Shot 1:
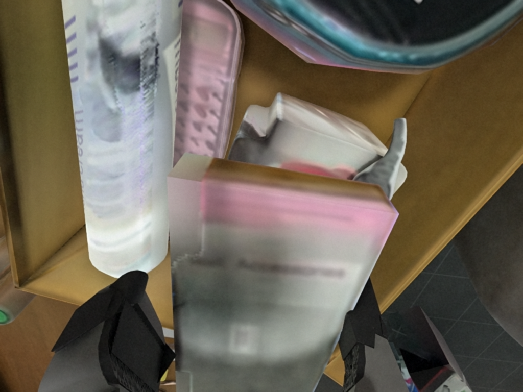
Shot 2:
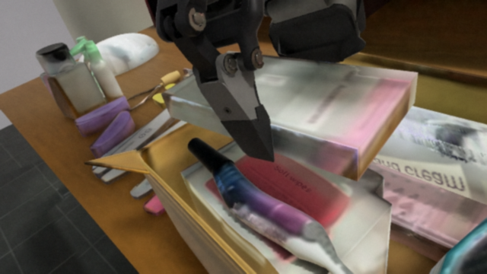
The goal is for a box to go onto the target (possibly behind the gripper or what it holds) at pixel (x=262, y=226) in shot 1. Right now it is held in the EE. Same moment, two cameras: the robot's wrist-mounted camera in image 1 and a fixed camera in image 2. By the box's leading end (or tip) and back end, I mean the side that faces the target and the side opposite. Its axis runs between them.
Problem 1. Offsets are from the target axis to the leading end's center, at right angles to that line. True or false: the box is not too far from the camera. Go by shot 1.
False
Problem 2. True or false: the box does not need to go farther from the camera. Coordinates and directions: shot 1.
True
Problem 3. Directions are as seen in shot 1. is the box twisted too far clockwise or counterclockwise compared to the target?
counterclockwise
